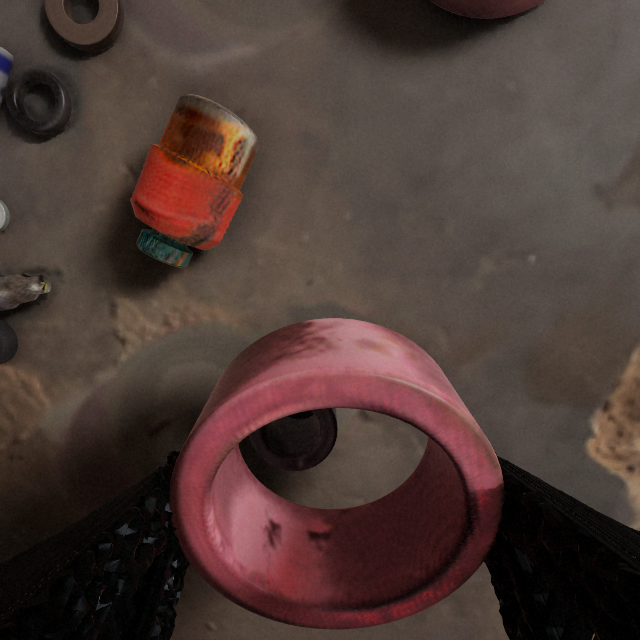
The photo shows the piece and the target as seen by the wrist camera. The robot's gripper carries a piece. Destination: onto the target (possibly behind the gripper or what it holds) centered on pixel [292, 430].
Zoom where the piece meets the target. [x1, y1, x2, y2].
[200, 220, 540, 560]
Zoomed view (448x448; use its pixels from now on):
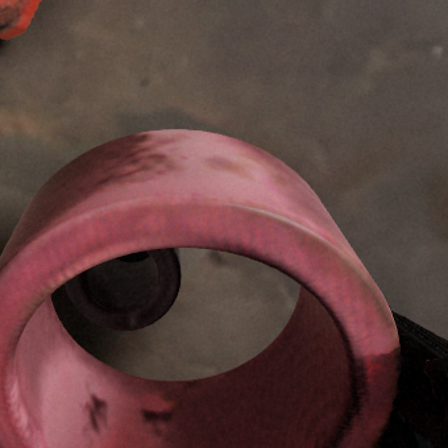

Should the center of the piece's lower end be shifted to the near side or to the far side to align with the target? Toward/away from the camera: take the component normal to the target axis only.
Far side

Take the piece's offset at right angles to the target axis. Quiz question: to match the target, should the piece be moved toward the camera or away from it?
Away from it

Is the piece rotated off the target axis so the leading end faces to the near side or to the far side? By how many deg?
Near side, 11 degrees

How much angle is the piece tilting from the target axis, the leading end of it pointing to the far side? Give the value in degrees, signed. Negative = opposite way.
-11

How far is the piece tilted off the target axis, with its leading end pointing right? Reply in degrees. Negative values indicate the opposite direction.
-1

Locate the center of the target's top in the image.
[122, 278]

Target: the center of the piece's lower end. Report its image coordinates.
[174, 282]

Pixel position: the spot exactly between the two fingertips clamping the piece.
[176, 330]

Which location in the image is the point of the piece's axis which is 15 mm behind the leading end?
[176, 332]

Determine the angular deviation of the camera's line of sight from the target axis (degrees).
25 degrees

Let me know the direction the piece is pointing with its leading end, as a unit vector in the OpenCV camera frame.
[0.00, -0.33, 0.94]

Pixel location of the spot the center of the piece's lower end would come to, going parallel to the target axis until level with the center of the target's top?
[173, 263]

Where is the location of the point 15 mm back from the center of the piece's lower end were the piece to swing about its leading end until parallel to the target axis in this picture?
[176, 318]

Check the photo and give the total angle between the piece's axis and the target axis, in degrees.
11 degrees
